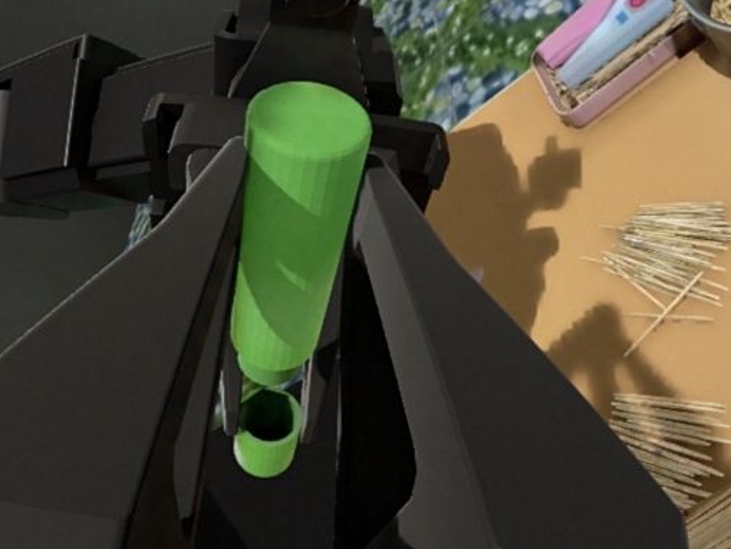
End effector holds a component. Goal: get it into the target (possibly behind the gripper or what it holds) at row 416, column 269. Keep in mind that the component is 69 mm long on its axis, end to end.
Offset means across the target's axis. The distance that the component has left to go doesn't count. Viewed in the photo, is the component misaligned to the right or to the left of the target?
Left
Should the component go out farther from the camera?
Yes
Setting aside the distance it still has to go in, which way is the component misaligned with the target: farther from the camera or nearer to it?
Nearer
